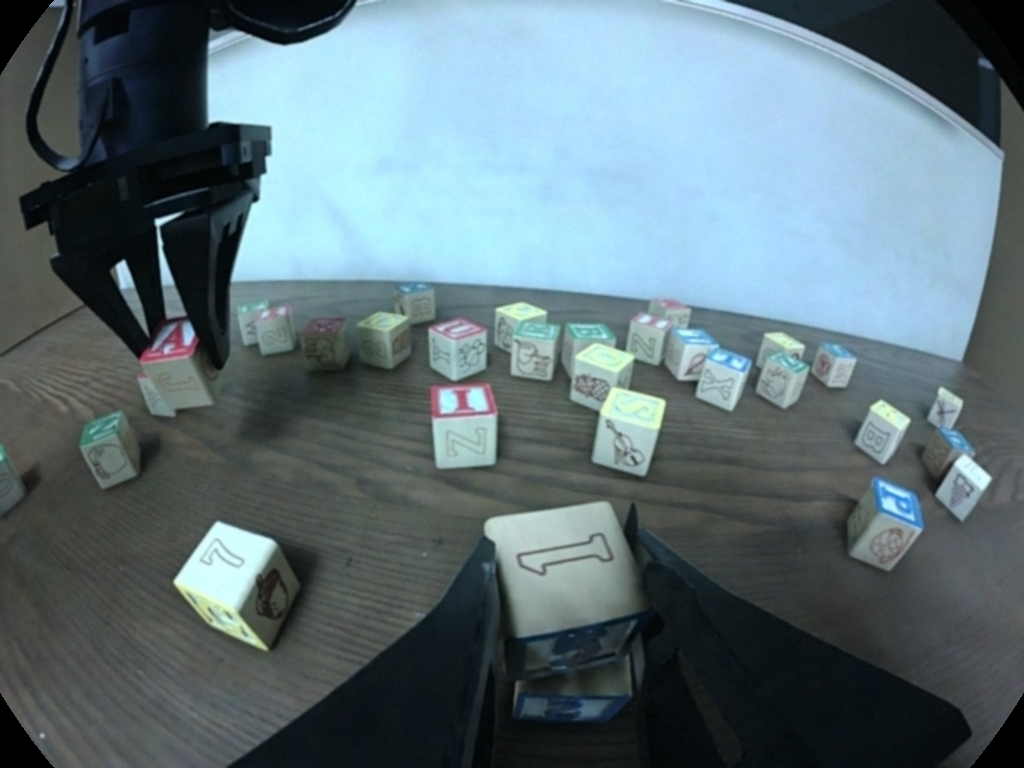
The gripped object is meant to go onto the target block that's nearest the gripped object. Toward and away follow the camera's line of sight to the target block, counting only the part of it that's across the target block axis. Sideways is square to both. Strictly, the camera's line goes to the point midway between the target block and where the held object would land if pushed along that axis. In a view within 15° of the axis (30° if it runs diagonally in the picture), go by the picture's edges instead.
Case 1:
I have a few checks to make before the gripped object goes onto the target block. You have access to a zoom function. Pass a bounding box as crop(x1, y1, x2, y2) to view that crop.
crop(400, 450, 710, 760)
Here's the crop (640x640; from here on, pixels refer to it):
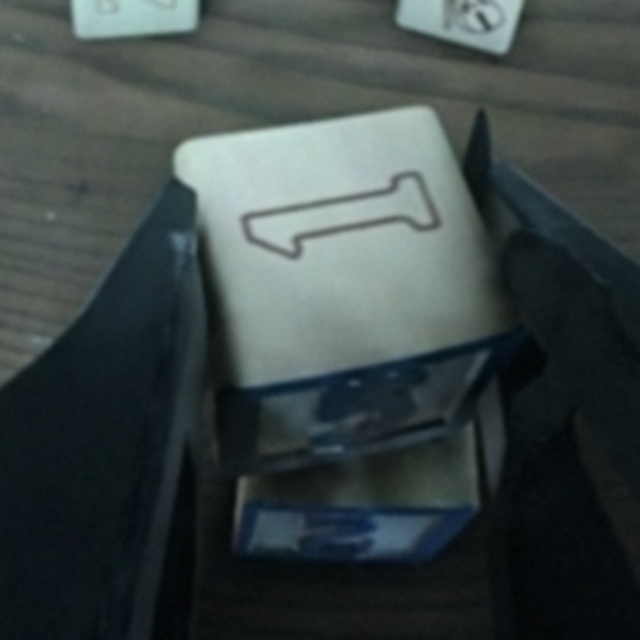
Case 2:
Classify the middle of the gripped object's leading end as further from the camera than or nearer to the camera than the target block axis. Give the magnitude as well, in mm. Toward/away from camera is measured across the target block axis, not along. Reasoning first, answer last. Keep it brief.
Lower end at [319, 354], target block at [366, 403]
Gap along the axis ≈ 6.4 mm
Pushed straight on, it lands at [313, 375]
Its miss has a component of 12.3 px further from the camera
Scale that way ≈ 6.54 px/mm
Offset = 12.3 / 6.54 = 1.9 mm
Final answer: 1.9 mm further
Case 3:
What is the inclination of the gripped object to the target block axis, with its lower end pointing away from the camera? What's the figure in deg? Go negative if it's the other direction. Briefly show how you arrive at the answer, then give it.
Lower end at [319, 354]
20 mm back along its center line: [334, 279]
If it were straight, that would be at [342, 271]
The difference has a component of 9.7 px nearer to the camera
At about 7.48 px/mm, that's 9.7 / 7.48 = 1.3 mm
Its top leans asin(1.3 / 20) = 4° that way, so its lower end points further from the camera
Final answer: 4
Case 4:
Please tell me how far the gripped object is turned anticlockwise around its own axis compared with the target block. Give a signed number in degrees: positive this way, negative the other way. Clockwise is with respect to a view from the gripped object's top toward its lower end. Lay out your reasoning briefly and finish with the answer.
Across its lower end, its midline runs from [202, 372] to [431, 330]
Matched to the target block, that would run from [202, 346] to [435, 355]
So it's rolled about 15° anticlockwise
Final answer: 15
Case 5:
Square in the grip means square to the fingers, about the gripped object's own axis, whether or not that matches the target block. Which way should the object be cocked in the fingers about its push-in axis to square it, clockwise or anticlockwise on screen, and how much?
clockwise, 10°
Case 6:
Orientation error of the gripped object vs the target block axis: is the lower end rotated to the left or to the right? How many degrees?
1° right
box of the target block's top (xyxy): [247, 302, 479, 507]
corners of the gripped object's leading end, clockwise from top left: [186, 274], [398, 239], [466, 431], [222, 481]
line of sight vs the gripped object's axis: 25°
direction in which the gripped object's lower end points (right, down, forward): [0.00, 0.84, 0.54]
